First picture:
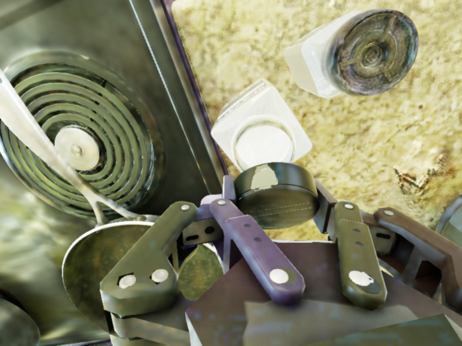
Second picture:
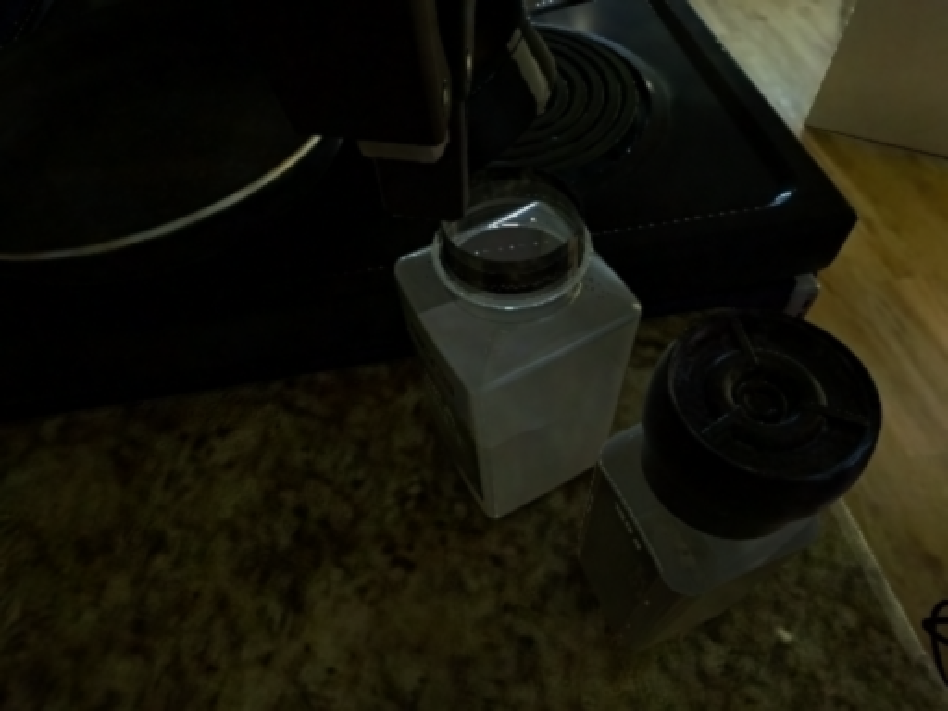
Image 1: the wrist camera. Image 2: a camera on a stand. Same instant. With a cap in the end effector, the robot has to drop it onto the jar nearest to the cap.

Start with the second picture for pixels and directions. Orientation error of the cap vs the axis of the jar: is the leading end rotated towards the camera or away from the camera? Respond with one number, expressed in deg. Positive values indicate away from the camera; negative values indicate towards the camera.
-3
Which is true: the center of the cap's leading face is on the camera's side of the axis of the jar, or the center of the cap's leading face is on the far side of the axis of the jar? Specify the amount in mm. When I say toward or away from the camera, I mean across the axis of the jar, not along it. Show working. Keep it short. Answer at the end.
The second picture: leading end at (467, 119), jar at (510, 210)
The first picture: leading end at (272, 187), jar at (264, 153)
Let g be the gap along the axis, d the offset away from the second picture's camera, and s the offset to the right in the second picture
s ≈ -11.3 mm
In the second picture it looks 25.3 mm out along the axis: 0.75 g + 0.66 d + 0.02 s = 25.3
In the first picture it looks 1.1 mm across the axis (right is positive): -1.0 d + 0.06 s = 1.1
Solving: g = 35.6 mm, d = -1.8 mm
Answer: 1.8 mm to the camera's side
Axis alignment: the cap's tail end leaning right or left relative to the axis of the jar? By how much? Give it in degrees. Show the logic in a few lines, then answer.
Leading end at (467, 119)
10 mm back along its center line: (447, 89)
If it were straight, that would be at (464, 84)
The difference has a component of 17.2 px left
At about 3.76 px/mm, that's 17.2 / 3.76 = 4.6 mm
Its tail end leans asin(4.6 / 10) = 27° that way, so its leading end points right
Answer: 27 degrees left
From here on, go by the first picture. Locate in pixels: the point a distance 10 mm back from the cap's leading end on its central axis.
(273, 199)
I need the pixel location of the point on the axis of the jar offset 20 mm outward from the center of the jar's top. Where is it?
(266, 163)
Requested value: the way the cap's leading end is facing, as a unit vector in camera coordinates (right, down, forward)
[0.02, -0.80, 0.61]
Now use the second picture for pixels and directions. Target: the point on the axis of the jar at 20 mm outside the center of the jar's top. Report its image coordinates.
(508, 159)
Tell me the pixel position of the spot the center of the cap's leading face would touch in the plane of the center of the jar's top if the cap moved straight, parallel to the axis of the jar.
(475, 216)
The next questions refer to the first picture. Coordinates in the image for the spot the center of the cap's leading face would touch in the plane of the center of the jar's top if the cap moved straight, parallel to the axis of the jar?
(268, 166)
